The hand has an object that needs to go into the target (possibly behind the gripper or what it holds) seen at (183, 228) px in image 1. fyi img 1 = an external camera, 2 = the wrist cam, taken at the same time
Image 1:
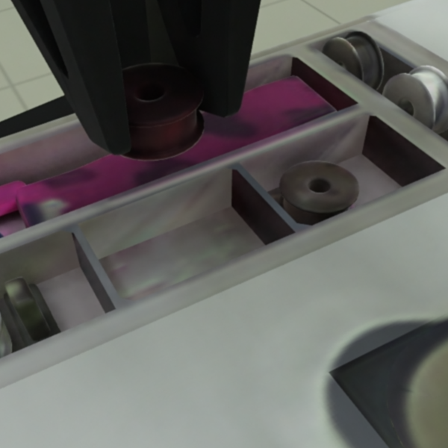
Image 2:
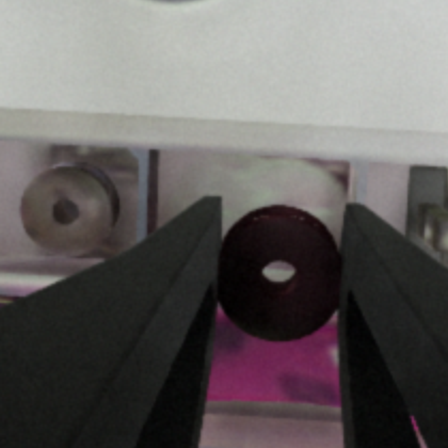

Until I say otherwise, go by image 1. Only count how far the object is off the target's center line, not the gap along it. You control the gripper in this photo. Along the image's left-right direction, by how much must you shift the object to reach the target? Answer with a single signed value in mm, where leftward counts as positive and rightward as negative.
-4.9 mm
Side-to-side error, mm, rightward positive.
-4.9 mm
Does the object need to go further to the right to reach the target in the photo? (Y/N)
Y
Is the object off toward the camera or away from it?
toward
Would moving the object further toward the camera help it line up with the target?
No
